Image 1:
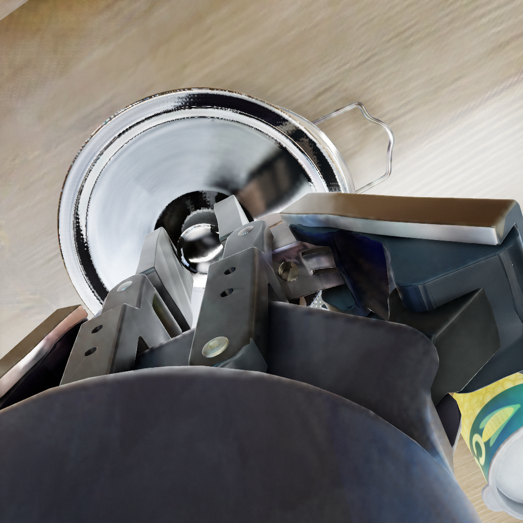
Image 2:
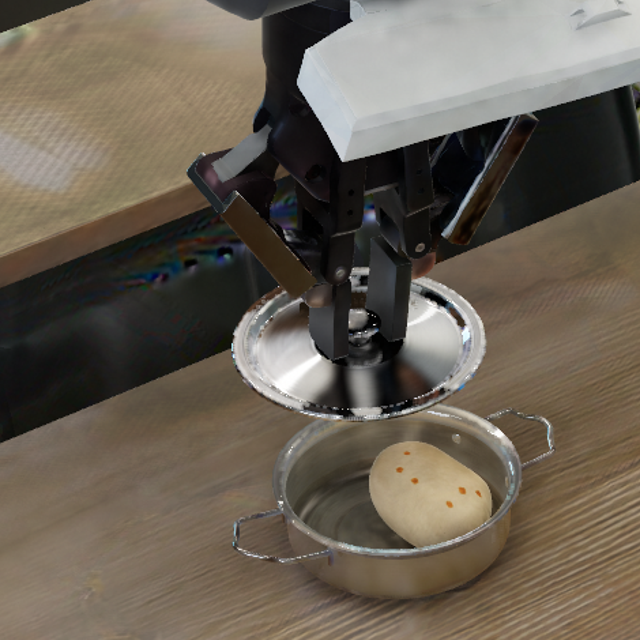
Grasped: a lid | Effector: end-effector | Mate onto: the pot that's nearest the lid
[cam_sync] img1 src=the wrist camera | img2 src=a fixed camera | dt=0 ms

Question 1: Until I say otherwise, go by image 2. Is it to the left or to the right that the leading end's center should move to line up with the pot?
Right
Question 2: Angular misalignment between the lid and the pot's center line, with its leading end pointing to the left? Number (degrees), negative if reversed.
1
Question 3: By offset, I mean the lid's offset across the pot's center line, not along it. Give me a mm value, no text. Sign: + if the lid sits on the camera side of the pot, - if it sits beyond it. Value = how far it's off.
-9.8
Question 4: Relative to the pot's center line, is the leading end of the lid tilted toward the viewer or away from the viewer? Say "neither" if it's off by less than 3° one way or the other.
neither
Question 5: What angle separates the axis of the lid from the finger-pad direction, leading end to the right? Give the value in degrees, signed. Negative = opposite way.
2
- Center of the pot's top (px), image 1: (244, 217)
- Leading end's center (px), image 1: (206, 237)
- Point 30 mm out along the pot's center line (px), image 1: (244, 240)
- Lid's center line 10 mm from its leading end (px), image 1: (204, 247)
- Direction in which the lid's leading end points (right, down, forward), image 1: [-0.03, -0.38, 0.92]
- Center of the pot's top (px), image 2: (396, 474)
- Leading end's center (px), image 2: (359, 348)
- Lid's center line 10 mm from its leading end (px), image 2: (358, 327)
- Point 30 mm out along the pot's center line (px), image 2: (394, 413)
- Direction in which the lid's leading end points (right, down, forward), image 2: [0.02, 0.81, 0.59]
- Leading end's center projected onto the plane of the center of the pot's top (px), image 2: (364, 460)
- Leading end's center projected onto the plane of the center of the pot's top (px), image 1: (215, 194)
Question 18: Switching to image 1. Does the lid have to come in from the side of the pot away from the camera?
No
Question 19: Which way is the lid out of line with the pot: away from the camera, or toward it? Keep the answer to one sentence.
It is out of line toward the camera.
